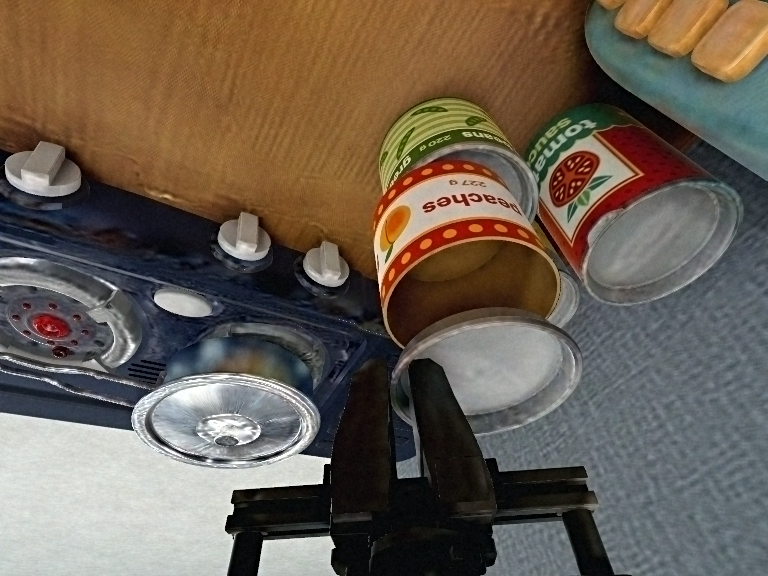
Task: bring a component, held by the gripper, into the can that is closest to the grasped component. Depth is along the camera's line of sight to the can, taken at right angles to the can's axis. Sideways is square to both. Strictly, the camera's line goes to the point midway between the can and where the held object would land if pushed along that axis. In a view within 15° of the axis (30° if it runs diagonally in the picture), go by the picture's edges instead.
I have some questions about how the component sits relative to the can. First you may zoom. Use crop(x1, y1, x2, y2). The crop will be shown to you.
crop(280, 150, 580, 450)
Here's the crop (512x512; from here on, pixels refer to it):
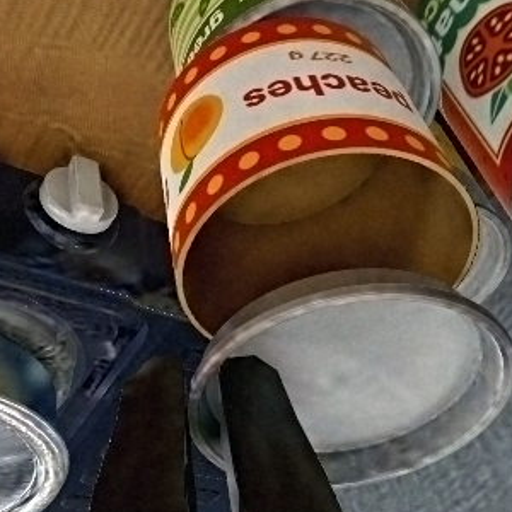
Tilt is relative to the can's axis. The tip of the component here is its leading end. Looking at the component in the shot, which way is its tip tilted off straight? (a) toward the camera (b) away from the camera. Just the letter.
b
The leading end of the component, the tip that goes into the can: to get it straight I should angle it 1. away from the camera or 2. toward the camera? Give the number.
2
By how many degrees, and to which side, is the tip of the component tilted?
2° to the right
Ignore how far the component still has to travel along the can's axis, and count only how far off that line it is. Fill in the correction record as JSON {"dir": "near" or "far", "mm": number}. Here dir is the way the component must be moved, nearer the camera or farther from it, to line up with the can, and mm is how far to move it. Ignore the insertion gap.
{"dir": "near", "mm": 12.4}
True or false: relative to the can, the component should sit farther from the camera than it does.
False
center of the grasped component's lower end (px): [339, 368]
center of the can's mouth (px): [326, 268]
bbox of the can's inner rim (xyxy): [182, 152, 472, 359]
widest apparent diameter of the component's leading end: 292 px
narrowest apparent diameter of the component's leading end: 172 px
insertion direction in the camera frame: [-0.10, -0.68, 0.73]
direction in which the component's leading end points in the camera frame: [-0.06, -0.67, 0.74]
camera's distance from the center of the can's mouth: 16.0 cm
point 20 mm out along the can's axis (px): [352, 341]
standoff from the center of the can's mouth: 16.9 mm
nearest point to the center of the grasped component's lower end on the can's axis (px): [347, 329]
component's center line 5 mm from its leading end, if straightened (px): [345, 388]
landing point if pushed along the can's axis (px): [320, 308]
